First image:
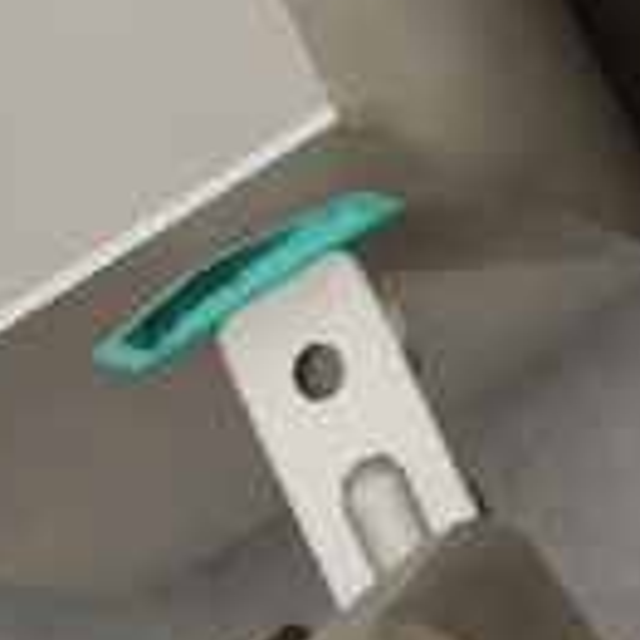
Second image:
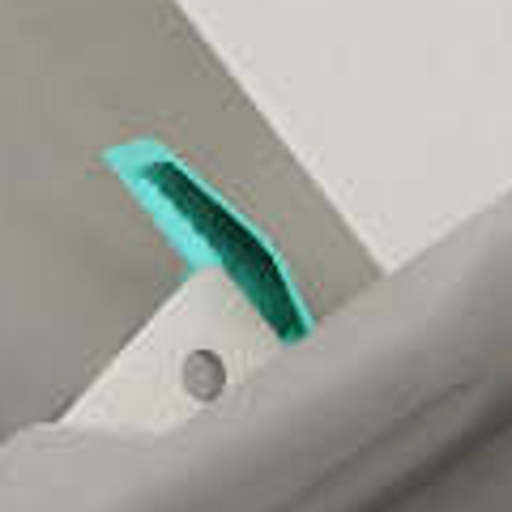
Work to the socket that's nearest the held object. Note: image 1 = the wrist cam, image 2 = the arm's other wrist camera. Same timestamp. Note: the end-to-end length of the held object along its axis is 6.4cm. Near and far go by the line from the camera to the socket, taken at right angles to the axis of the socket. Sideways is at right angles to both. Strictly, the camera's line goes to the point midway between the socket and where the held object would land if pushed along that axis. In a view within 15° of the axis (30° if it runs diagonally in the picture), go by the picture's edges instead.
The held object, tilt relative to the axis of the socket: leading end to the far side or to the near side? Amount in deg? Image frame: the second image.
0 degrees

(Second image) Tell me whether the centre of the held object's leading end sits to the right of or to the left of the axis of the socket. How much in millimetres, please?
2 mm right

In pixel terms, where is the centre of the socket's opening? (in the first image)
[234, 277]

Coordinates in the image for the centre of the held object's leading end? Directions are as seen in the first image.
[281, 278]

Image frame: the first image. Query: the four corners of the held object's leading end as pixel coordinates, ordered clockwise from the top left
[204, 321], [345, 231], [358, 235], [217, 324]

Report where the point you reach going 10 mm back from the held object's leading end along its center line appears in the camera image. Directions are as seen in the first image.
[388, 508]

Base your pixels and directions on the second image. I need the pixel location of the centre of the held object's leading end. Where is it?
[253, 311]

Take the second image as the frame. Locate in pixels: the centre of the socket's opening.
[230, 256]

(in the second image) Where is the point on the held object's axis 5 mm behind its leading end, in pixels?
[185, 389]

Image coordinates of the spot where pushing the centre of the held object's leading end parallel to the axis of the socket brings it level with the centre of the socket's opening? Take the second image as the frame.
[272, 289]

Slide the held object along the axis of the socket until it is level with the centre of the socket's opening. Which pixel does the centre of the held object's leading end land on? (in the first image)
[266, 246]
